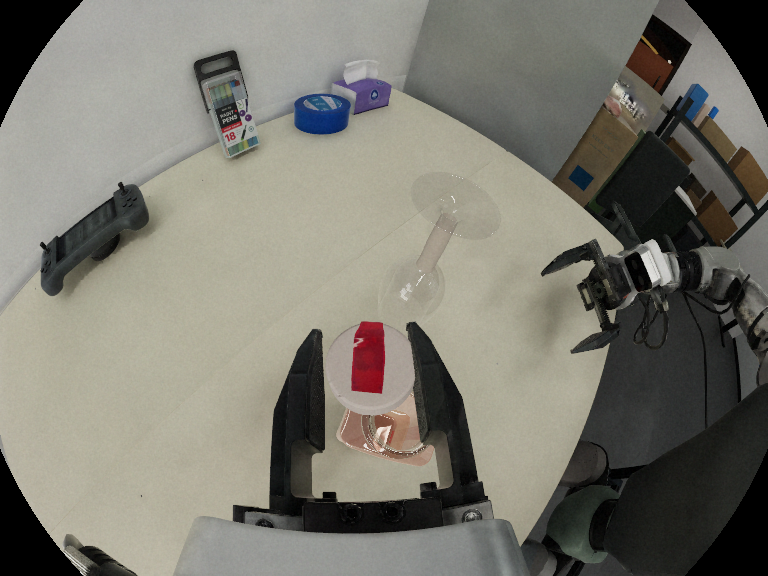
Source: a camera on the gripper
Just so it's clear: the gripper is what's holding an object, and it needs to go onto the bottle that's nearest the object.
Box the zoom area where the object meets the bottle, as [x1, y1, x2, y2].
[240, 270, 460, 490]
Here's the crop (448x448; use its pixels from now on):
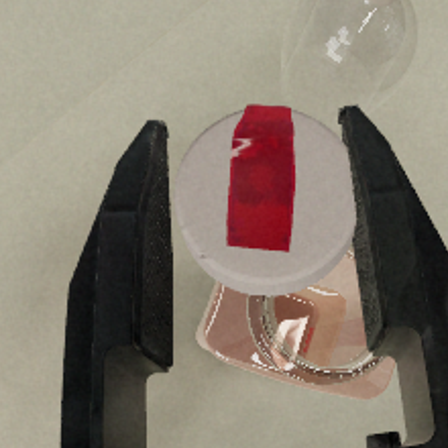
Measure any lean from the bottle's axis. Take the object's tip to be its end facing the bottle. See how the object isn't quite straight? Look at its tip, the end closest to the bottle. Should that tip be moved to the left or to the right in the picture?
Left
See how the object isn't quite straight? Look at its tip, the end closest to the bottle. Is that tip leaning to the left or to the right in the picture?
Right
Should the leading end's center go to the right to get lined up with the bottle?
Yes
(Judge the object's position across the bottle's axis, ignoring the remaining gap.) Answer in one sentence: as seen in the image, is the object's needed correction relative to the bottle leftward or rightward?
Its needed correction is rightward.
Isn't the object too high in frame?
Yes
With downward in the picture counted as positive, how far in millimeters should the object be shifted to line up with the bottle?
+21 mm
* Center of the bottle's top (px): (341, 303)
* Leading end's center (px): (268, 207)
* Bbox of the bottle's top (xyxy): [267, 232, 411, 374]
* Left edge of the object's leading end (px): (179, 205)
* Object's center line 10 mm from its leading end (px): (267, 196)
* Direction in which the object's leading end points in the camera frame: [-0.01, 0.51, 0.86]
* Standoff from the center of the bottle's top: 10 mm
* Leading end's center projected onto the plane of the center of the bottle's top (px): (262, 217)
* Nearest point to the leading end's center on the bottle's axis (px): (353, 299)
